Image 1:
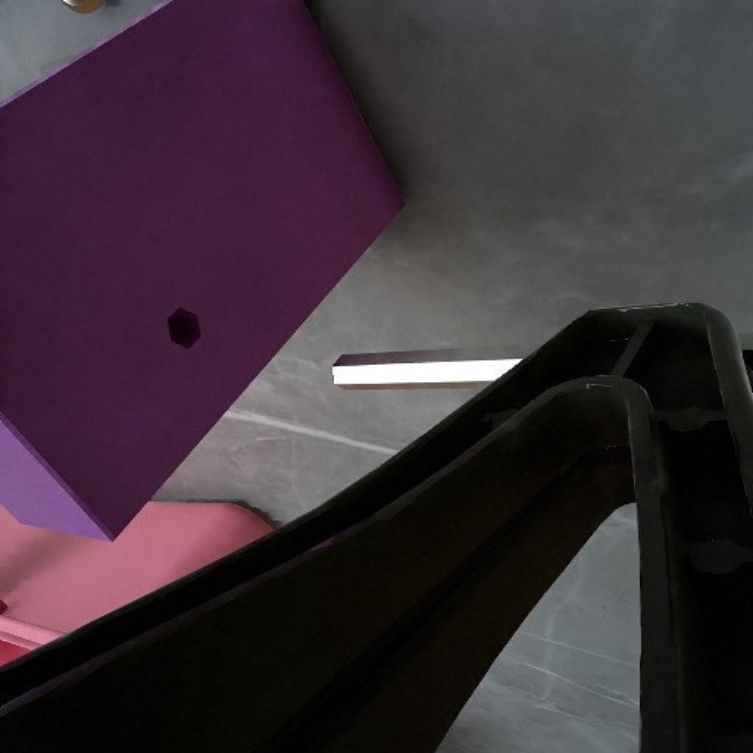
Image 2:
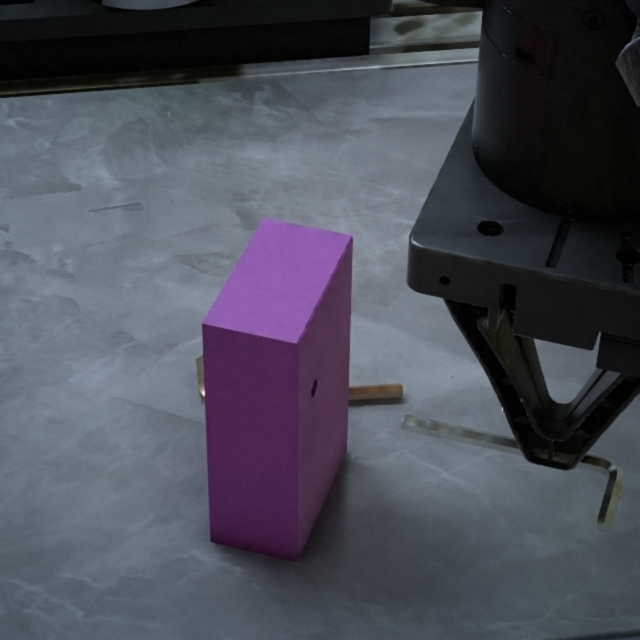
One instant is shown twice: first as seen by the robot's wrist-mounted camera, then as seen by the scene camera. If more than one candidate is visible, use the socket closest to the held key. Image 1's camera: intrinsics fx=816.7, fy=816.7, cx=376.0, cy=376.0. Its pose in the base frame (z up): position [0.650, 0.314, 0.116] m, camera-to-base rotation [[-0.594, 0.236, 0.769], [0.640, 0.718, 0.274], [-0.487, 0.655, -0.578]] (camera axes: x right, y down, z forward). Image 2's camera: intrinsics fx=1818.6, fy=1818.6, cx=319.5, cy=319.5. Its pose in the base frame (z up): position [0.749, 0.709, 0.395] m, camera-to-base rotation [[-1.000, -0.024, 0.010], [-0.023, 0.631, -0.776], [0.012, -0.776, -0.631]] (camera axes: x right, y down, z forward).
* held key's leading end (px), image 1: (340, 372)
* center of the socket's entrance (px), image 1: (184, 328)
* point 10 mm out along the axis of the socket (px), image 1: (227, 323)
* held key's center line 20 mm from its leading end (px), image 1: (473, 369)
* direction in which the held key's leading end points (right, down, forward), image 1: [-0.75, 0.01, 0.66]
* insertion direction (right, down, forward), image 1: [-0.75, 0.03, 0.66]
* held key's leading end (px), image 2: (402, 421)
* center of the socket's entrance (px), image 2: (314, 388)
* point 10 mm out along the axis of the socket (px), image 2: (348, 396)
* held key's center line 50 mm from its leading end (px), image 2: (582, 462)
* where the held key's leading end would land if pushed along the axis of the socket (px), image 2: (305, 400)
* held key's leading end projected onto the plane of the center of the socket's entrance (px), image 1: (204, 377)
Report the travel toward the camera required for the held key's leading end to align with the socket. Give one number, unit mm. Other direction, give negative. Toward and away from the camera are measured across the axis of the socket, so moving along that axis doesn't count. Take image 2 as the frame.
-7.1
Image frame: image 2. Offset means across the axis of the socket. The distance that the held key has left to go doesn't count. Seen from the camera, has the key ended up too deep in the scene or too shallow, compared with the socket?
Too shallow
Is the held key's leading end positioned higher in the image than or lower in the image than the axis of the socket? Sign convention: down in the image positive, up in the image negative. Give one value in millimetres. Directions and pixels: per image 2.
3.7
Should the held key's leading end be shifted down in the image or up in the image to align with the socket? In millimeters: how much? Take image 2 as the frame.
up, 3.7 mm
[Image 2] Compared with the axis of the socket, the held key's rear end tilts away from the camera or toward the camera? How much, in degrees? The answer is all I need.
toward, 1°
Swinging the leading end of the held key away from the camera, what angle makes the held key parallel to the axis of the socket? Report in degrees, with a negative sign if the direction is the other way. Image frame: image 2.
-1
